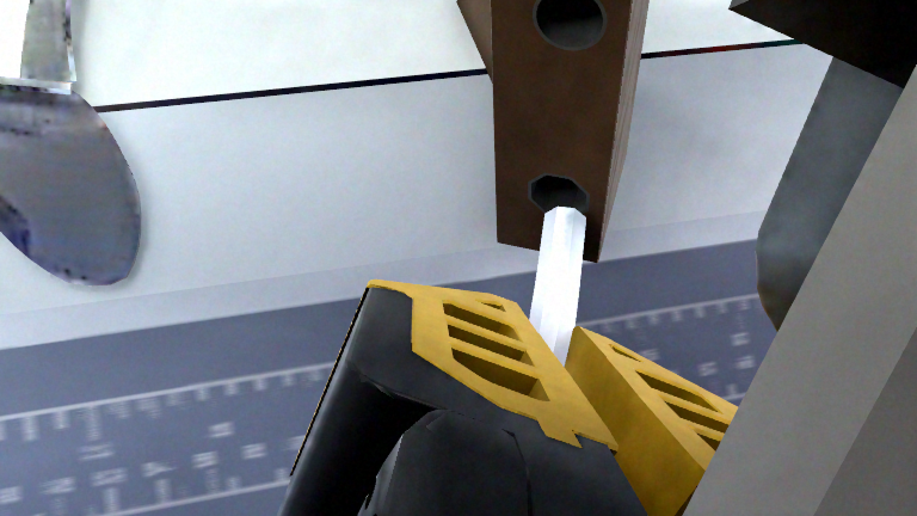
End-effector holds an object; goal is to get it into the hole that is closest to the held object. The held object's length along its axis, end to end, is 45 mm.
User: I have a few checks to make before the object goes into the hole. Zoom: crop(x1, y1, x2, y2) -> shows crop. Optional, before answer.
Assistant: crop(460, 170, 680, 390)
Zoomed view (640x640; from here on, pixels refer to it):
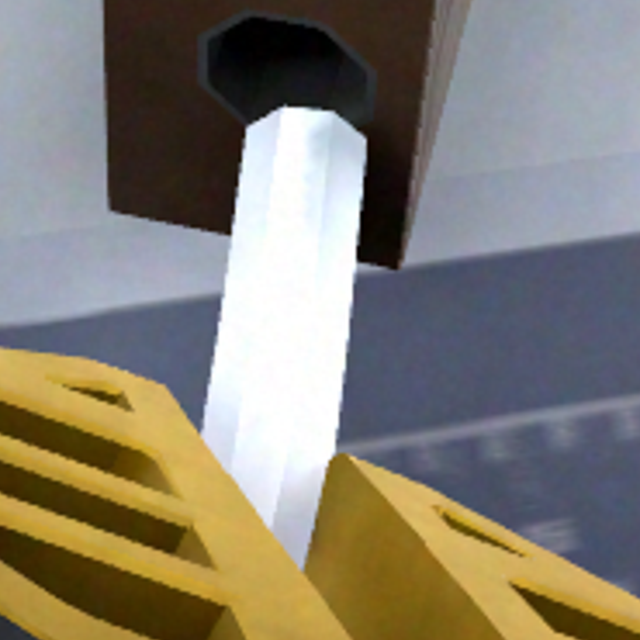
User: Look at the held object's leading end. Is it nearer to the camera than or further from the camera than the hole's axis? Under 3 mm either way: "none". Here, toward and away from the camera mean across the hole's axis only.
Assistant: none
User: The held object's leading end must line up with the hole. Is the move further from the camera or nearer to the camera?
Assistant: Nearer
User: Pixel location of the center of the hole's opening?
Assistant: [285, 77]
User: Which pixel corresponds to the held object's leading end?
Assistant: [306, 148]
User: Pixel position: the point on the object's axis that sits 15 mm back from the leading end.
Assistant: [275, 330]
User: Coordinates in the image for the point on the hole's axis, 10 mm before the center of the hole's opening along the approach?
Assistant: [250, 189]
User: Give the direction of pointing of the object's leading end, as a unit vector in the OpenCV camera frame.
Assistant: [0.21, -0.78, 0.59]
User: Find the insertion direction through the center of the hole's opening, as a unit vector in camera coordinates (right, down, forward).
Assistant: [0.30, -0.76, 0.58]
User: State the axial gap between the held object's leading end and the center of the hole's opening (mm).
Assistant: 4.1
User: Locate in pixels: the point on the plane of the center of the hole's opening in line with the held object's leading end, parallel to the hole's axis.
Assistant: [320, 103]
